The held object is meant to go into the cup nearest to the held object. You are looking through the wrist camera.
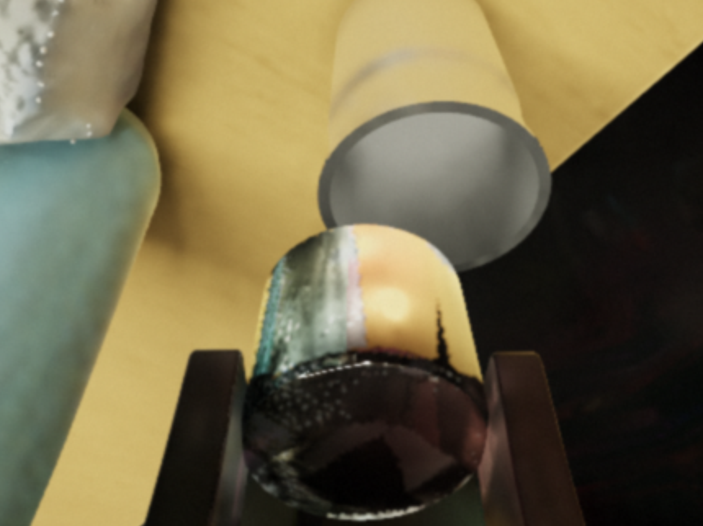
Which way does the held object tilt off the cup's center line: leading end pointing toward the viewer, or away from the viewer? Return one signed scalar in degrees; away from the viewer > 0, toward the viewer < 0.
+10

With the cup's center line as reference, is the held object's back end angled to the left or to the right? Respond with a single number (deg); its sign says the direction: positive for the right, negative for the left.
+1

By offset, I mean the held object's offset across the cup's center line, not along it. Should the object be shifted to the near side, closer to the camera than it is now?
No

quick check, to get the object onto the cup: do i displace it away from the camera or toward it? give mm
away from the camera, 10 mm
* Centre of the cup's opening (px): [434, 197]
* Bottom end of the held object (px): [363, 303]
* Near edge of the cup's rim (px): [431, 111]
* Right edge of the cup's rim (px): [538, 189]
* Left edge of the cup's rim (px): [330, 205]
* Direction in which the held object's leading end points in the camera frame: [-0.05, -0.48, 0.88]
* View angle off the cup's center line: 43 deg
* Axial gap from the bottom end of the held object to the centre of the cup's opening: 39 mm
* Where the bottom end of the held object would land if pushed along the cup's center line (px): [362, 172]
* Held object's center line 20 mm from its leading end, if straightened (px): [363, 402]
